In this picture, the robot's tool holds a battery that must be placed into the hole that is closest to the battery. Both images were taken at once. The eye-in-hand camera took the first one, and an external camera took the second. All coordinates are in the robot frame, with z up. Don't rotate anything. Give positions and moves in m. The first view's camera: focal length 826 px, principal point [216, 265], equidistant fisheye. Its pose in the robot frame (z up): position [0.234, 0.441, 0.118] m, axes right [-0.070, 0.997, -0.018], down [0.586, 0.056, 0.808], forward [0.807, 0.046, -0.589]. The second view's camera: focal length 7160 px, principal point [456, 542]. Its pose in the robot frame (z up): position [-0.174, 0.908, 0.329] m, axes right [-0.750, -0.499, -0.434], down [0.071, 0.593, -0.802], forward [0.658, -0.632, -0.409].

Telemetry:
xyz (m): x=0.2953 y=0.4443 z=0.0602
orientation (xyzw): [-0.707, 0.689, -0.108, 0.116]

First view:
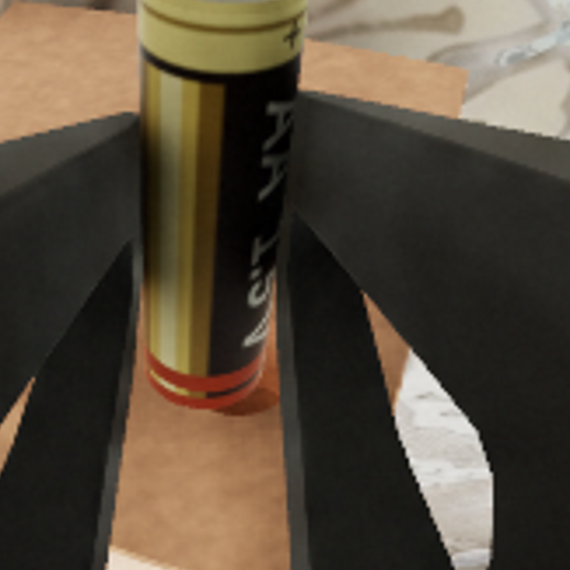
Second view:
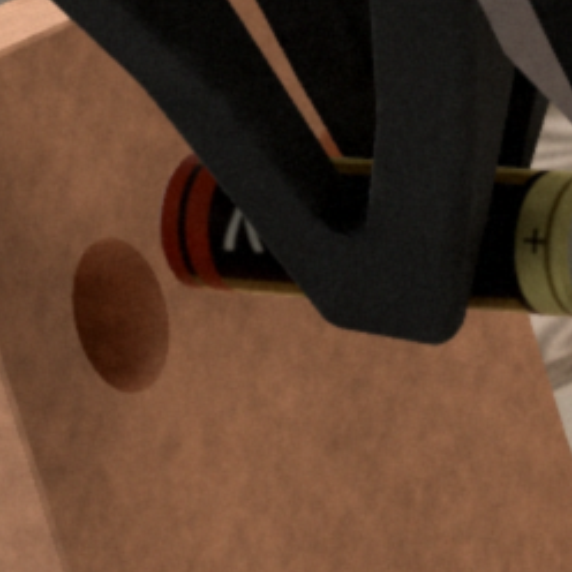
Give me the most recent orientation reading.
[-0.707, 0.689, -0.108, 0.116]

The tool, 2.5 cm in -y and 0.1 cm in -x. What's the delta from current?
x=-0.0010 y=-0.0250 z=0.0000
